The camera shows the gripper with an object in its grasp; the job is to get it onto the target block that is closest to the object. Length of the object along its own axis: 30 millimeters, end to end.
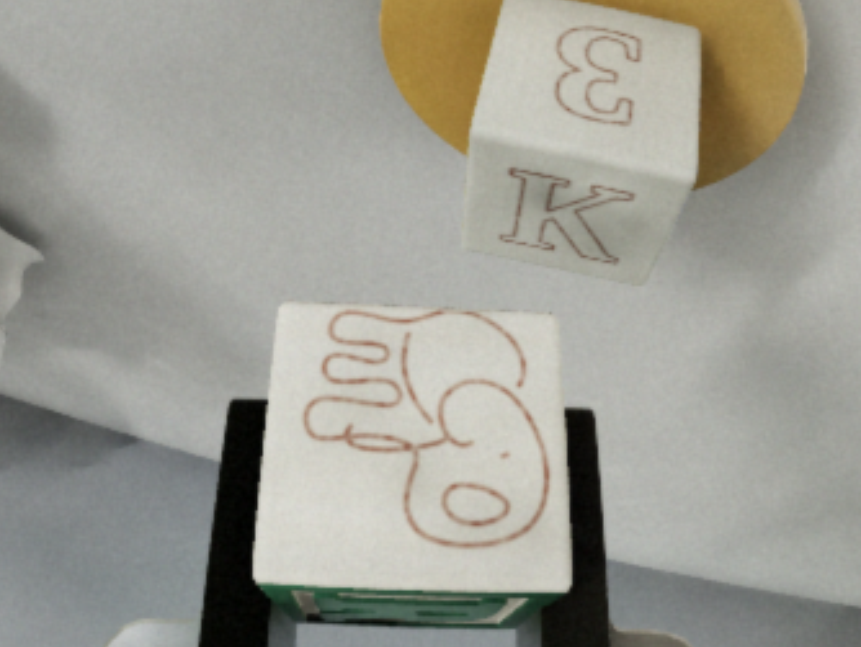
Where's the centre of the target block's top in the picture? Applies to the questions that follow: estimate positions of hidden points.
(566, 219)
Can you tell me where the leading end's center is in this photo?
(413, 363)
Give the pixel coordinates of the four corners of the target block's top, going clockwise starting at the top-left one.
(467, 130), (699, 179), (644, 291), (458, 252)
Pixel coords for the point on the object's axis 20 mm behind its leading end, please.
(409, 522)
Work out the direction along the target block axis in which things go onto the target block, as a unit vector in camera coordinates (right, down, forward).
[0.24, -0.88, 0.40]
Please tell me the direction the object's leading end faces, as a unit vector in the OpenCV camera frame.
[0.03, -0.89, 0.46]
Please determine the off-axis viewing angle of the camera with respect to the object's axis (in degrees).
64
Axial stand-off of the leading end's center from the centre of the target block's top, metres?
0.0284 m
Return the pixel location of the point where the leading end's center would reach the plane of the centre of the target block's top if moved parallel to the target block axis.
(460, 178)
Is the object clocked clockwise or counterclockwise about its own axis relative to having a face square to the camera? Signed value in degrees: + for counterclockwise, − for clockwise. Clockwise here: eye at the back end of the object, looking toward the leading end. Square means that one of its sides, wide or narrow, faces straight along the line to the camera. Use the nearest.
-2
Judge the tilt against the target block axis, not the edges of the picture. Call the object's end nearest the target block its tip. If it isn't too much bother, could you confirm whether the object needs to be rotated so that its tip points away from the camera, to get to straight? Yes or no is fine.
No
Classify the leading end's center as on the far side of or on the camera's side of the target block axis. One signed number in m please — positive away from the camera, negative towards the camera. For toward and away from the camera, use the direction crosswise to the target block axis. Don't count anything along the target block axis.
-0.0041
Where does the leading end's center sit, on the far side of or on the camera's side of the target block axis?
Camera's side
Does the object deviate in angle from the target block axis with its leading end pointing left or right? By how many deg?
12° left
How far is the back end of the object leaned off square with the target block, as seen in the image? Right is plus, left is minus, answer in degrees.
12°
